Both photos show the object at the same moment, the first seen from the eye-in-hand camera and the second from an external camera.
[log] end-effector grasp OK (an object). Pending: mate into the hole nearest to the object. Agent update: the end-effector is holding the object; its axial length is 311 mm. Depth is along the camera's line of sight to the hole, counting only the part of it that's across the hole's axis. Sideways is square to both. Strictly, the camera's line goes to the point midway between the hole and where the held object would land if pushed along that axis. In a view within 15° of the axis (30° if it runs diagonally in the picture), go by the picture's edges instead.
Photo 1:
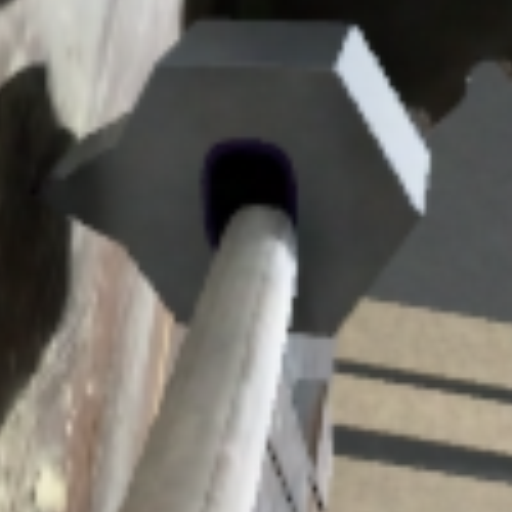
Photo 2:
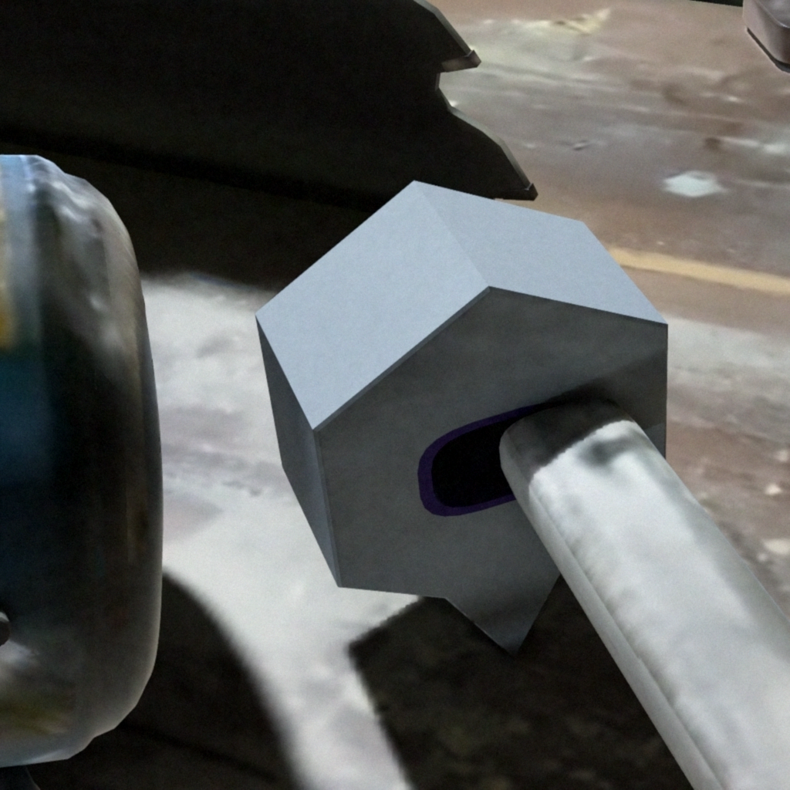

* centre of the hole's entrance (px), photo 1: (249, 205)
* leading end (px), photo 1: (262, 253)
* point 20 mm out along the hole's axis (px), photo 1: (231, 242)
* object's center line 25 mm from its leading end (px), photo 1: (248, 302)
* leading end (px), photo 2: (560, 437)
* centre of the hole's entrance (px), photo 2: (501, 459)
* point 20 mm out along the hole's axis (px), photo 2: (542, 526)
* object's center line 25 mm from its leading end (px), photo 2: (614, 514)
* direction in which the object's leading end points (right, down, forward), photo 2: [-0.31, -0.53, 0.79]
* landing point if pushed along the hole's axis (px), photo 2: (555, 430)
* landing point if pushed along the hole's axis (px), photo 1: (263, 248)
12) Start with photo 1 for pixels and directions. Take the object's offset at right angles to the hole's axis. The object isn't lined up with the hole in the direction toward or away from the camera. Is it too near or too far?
Too far
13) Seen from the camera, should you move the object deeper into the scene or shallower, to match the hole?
Shallower
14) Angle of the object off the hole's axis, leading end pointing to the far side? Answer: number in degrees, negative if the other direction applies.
+3
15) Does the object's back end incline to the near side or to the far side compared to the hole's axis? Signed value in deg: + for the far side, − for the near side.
-3
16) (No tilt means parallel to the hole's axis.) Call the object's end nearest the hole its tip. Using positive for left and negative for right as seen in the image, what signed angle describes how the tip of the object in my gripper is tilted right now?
3°
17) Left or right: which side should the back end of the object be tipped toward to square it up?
Left
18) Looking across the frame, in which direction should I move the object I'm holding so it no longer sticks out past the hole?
To the left.
